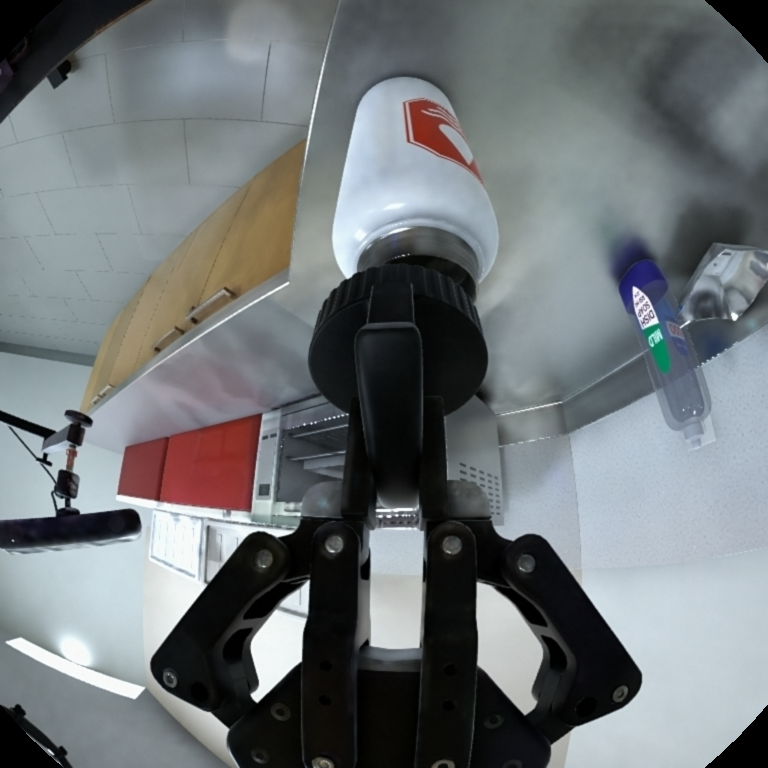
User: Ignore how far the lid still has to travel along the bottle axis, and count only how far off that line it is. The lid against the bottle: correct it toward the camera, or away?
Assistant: away

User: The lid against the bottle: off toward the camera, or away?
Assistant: toward the camera

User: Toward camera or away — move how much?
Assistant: 6 mm away from the camera.

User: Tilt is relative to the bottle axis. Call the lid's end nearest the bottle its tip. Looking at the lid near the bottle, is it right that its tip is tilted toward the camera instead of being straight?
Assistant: No

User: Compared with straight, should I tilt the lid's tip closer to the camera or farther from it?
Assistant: Closer to the camera.

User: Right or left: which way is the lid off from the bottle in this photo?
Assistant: It's off to the left.
